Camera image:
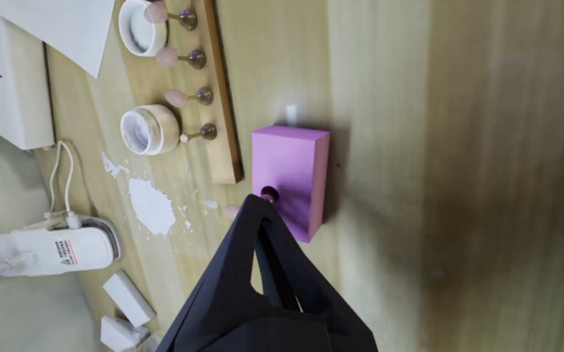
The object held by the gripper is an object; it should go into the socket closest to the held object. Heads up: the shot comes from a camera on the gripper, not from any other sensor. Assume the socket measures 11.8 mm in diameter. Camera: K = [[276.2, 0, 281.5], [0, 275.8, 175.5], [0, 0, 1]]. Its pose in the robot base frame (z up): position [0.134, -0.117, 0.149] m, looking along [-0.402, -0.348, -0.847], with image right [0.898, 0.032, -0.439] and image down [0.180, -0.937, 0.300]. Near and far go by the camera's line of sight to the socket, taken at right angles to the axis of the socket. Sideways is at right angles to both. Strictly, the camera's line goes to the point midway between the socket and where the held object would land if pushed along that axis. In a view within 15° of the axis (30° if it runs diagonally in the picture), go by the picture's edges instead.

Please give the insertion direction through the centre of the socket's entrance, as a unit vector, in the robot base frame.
[0.00, 0.00, -1.00]

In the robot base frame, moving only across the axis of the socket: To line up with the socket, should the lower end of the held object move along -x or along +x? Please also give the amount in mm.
0 mm

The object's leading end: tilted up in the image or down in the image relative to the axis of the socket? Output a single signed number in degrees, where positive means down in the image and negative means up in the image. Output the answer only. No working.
+14.0

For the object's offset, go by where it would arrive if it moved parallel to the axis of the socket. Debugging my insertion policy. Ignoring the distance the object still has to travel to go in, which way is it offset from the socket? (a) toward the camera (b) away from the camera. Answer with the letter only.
b

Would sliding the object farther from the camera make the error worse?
Yes

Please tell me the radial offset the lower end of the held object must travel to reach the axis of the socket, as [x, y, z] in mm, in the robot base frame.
[-0.2, 3.7, 0.0]
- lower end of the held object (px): [267, 203]
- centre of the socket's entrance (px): [269, 195]
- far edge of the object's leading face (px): [261, 208]
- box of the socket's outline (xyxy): [260, 185, 279, 205]
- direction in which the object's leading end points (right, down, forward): [0.58, -0.10, 0.81]
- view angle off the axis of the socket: 36.6 degrees
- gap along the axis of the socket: 3 mm
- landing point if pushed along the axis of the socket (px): [270, 201]
